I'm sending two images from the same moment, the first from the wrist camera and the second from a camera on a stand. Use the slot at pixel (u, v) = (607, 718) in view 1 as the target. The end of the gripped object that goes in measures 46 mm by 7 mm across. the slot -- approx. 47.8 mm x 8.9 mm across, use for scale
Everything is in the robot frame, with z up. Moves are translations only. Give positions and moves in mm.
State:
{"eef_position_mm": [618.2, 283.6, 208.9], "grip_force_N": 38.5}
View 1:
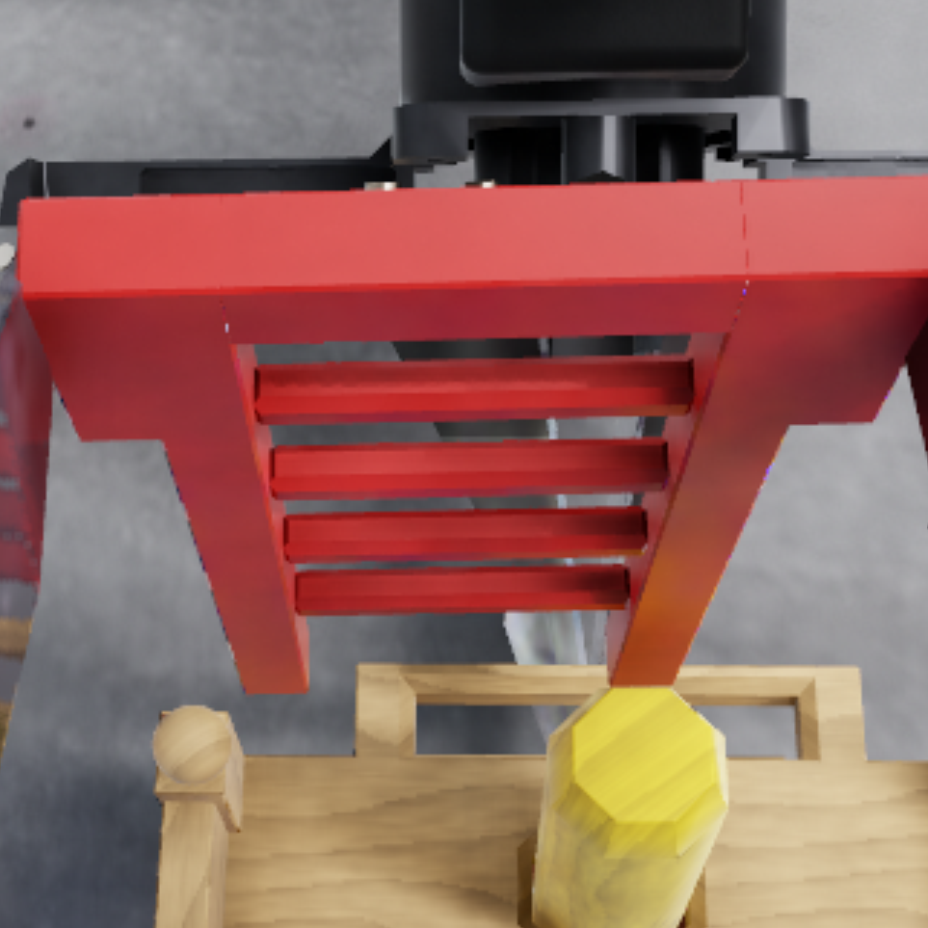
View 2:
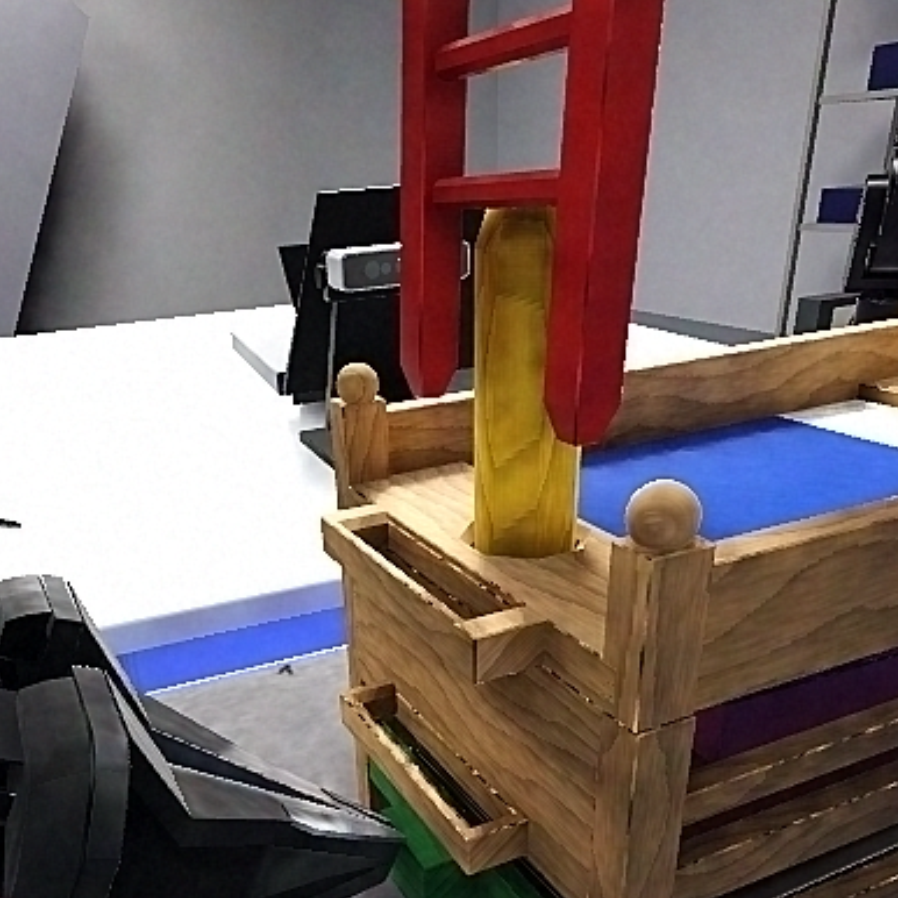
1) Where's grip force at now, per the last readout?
38.5 N
